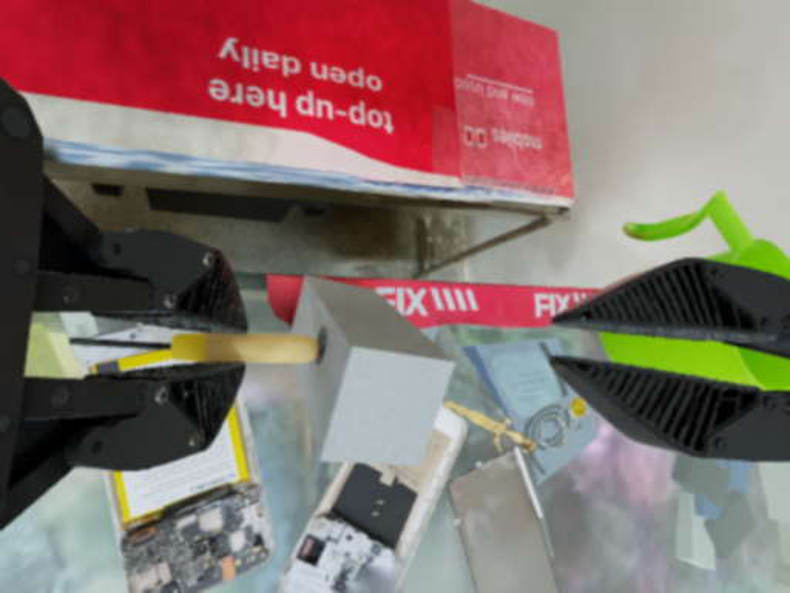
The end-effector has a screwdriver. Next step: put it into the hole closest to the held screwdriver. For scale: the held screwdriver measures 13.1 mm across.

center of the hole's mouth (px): (320,345)
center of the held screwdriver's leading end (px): (315,349)
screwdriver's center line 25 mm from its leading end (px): (262,348)
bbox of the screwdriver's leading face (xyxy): [311, 337, 318, 360]
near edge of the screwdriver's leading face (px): (318,349)
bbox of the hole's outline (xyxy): [315, 328, 326, 362]
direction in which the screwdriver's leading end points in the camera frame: [0.88, 0.07, 0.47]
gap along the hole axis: 3 mm
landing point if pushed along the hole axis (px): (321,350)
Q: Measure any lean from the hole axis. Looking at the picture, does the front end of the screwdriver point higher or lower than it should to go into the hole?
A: higher
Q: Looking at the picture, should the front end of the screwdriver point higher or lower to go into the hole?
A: lower
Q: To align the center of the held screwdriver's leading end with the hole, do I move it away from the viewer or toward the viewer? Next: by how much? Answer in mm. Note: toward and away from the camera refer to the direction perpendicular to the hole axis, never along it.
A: Hard to tell from this view: somewhere between 6 mm toward and 6 mm away. A closer look or another angle would help.
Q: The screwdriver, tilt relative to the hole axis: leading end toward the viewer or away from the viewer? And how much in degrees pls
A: away, 3°
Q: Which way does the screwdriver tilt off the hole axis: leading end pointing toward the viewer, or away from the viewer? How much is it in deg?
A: away, 3°
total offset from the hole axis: 3 mm
